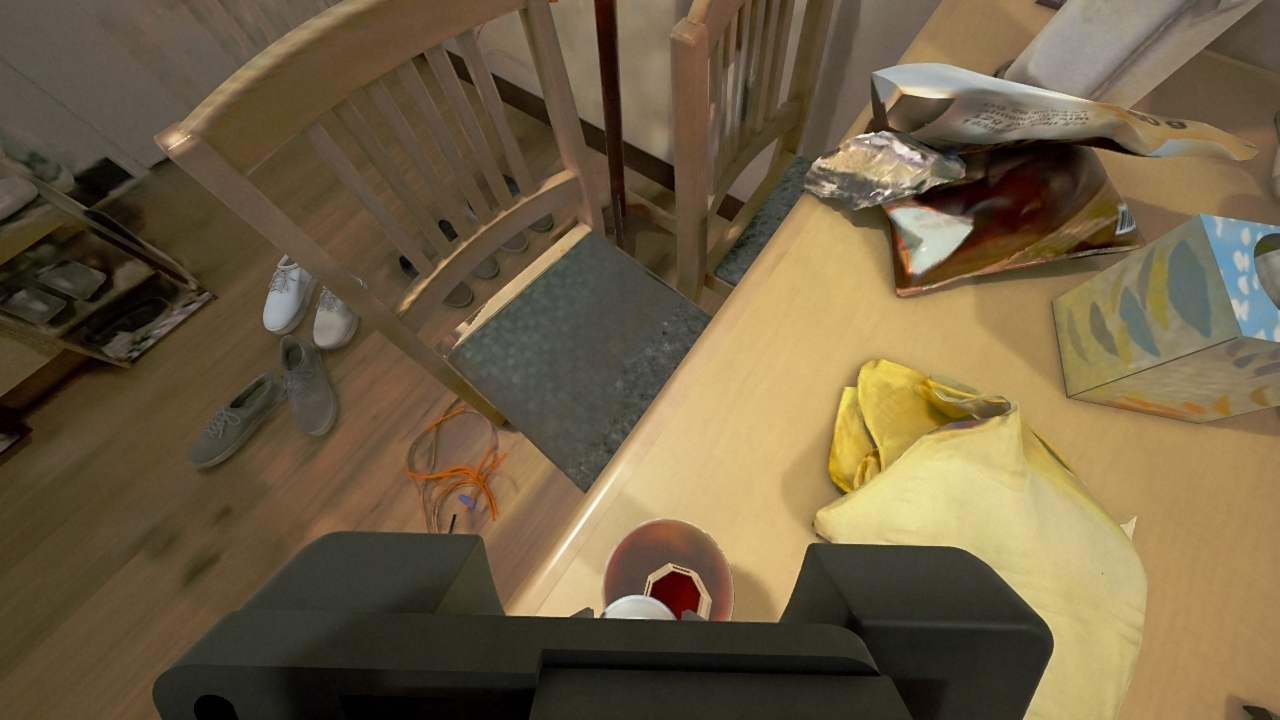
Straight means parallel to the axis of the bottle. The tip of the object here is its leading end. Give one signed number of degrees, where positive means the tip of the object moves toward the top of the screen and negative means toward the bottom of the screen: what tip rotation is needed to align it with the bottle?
-8.4
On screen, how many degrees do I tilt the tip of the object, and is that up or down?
8.4°, down
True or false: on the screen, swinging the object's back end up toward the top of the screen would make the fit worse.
False
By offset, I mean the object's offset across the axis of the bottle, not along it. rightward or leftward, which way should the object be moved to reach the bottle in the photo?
rightward
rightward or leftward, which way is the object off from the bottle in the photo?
leftward
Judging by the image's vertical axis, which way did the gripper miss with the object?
Down
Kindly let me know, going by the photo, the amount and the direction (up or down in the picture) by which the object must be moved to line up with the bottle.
Up, 11.6 mm
